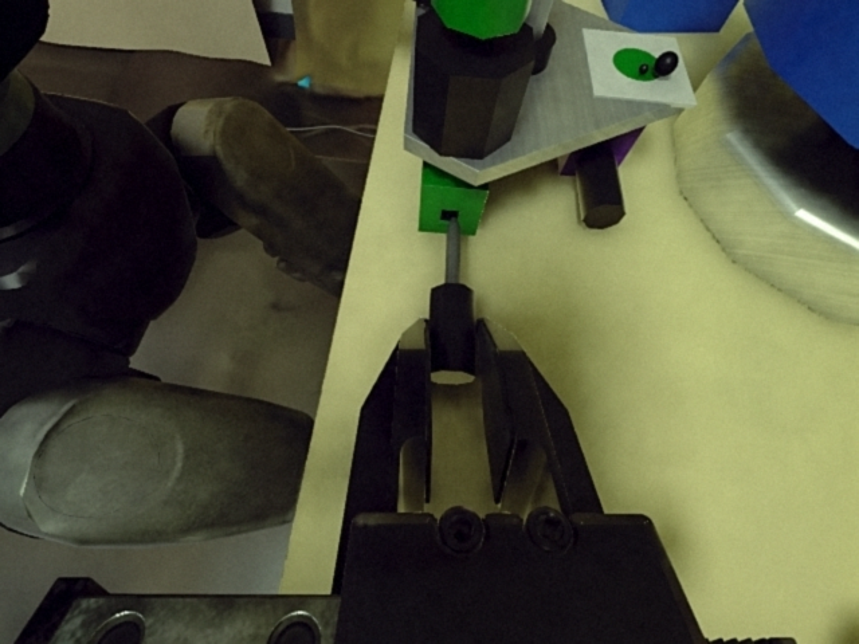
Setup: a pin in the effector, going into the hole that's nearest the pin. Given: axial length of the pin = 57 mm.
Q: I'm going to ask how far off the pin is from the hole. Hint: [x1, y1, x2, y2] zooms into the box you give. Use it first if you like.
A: [390, 160, 530, 300]
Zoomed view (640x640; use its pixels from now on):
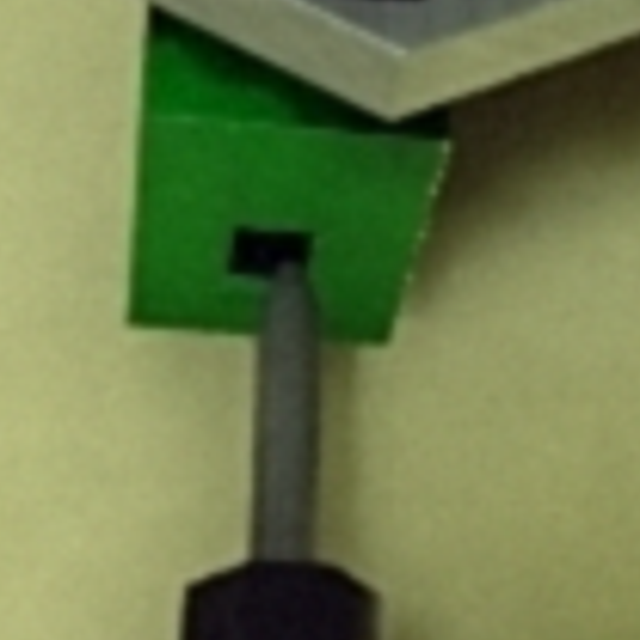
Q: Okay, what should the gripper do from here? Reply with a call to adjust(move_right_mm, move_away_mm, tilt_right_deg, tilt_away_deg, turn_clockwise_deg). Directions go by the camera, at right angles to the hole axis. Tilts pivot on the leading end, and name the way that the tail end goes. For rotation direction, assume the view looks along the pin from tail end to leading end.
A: adjust(-1.5, 2.6, -1, 0, 0)
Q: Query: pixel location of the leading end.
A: (290, 267)
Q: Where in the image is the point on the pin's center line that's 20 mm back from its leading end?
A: (285, 492)
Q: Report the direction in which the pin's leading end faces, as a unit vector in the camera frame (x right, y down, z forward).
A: [0.05, -0.92, 0.40]
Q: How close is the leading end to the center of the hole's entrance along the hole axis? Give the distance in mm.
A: 3 mm
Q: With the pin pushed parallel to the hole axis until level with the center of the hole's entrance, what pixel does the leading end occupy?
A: (291, 239)
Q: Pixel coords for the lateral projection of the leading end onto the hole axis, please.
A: (270, 287)
